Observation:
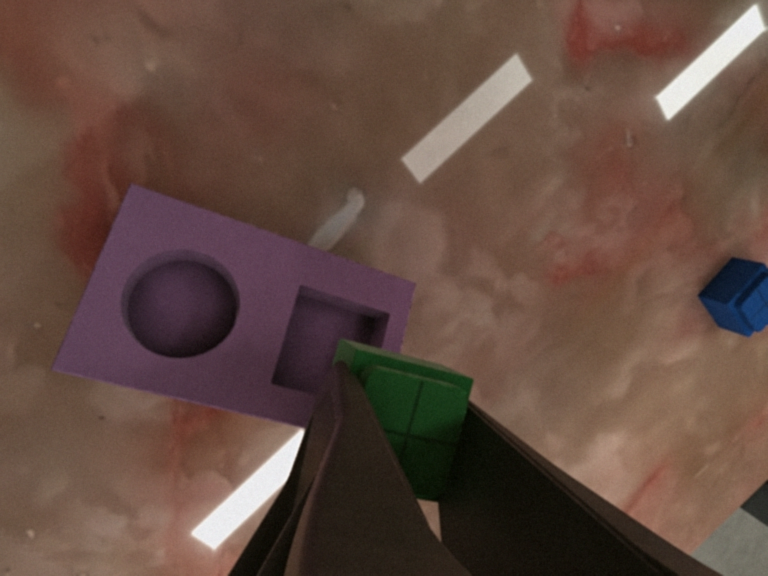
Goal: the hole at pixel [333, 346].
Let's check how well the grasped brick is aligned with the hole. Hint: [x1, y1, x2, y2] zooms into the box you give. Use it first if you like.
[160, 180, 530, 550]
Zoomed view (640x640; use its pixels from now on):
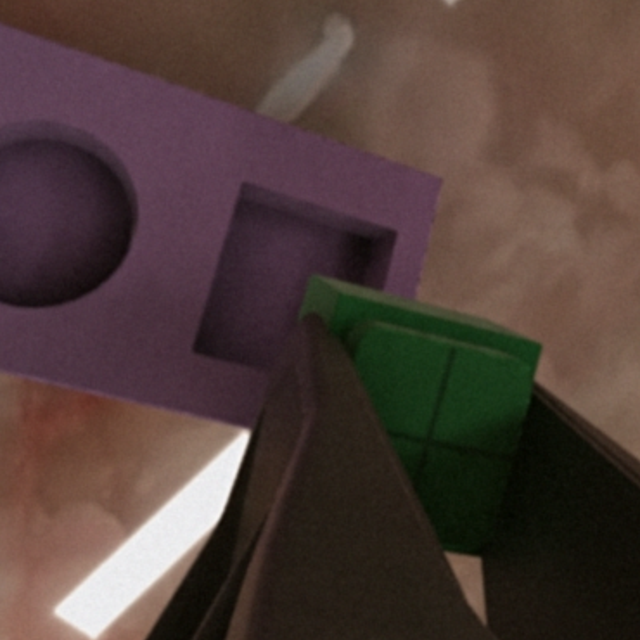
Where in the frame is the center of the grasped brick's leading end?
(376, 393)
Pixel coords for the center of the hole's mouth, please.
(300, 287)
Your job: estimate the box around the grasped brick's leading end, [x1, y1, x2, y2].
[253, 273, 490, 506]
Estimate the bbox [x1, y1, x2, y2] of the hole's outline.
[190, 180, 398, 394]
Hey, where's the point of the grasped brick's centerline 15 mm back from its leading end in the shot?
(406, 421)
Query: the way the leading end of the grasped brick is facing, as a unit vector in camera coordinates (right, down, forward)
[-0.29, -0.03, 0.96]
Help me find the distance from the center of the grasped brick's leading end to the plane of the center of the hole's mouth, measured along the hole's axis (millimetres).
24.0
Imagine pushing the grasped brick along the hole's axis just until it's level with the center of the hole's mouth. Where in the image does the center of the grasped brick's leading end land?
(332, 386)
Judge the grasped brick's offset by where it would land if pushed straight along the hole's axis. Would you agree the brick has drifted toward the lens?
No
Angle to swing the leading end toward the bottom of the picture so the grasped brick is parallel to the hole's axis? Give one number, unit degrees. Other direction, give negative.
12
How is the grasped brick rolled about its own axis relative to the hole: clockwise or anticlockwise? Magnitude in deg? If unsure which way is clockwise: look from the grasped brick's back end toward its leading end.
2 degrees anticlockwise
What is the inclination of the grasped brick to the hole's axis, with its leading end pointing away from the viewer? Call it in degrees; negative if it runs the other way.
4
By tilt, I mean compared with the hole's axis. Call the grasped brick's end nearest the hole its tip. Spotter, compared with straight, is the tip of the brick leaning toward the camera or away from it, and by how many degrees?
Away from the camera, 4°
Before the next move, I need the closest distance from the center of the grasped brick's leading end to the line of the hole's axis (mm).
19.3
